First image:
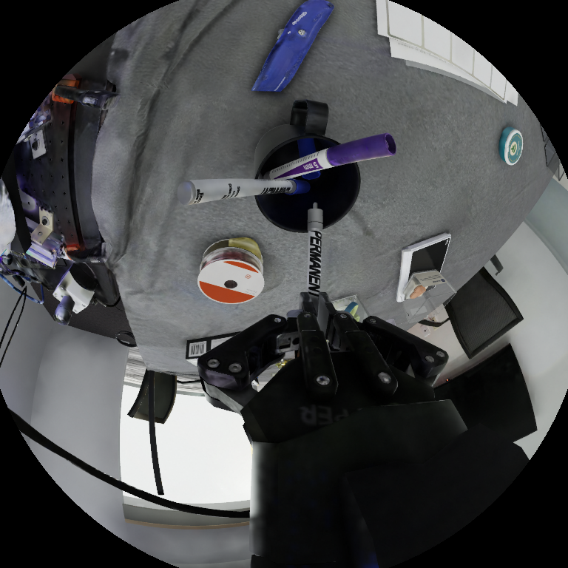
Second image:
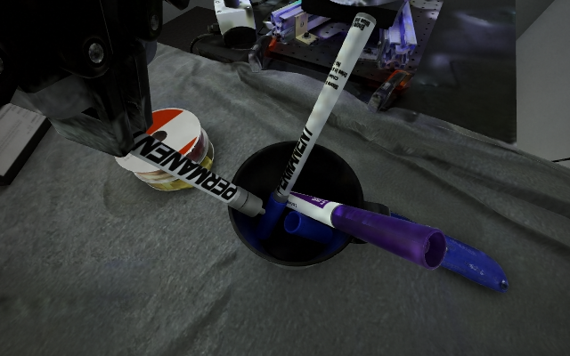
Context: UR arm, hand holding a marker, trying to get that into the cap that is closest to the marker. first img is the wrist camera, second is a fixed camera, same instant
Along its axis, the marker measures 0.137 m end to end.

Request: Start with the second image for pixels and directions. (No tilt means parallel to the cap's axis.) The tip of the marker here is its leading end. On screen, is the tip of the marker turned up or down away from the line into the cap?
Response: down
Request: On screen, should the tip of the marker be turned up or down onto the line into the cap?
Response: up
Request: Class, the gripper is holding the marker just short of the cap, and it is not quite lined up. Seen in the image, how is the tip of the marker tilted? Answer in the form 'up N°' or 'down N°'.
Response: down 6°
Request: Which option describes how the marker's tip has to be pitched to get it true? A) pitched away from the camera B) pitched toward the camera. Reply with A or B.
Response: A
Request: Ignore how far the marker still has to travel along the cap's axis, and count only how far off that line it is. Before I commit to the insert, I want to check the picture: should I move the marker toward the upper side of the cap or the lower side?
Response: Move it toward the upper side in the picture.
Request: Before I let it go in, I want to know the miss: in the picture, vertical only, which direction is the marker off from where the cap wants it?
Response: Down
